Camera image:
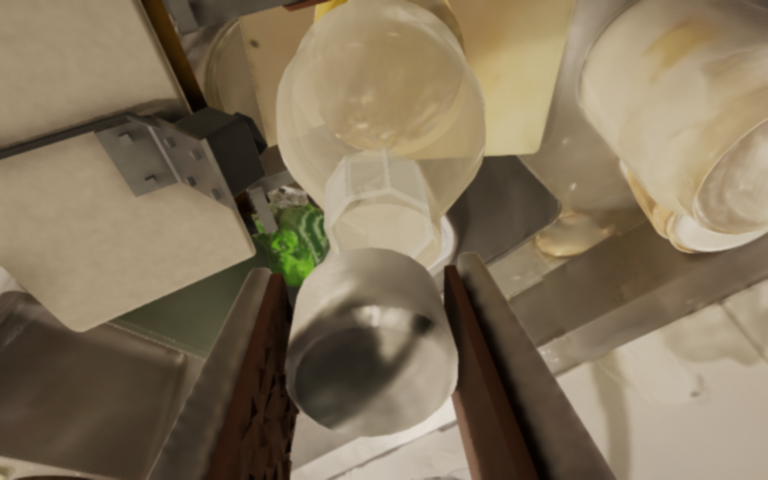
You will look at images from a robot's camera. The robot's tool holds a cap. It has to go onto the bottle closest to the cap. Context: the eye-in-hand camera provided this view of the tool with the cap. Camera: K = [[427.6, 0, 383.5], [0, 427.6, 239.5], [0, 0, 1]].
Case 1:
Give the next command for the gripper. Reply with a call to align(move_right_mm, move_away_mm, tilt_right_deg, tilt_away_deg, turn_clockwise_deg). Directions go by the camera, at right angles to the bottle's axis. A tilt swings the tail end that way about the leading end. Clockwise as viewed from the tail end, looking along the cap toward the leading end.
align(3.3, -7.5, -1, 14, 0)

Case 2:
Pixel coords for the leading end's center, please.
(369, 310)

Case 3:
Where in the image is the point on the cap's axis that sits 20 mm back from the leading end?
(373, 385)

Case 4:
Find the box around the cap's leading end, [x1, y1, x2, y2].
[295, 247, 440, 363]

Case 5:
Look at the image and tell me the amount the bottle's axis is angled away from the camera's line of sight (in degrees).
42 degrees

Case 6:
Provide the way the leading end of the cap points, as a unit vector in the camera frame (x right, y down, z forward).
[-0.07, -0.48, 0.87]

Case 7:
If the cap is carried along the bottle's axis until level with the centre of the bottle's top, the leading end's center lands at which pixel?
(366, 258)
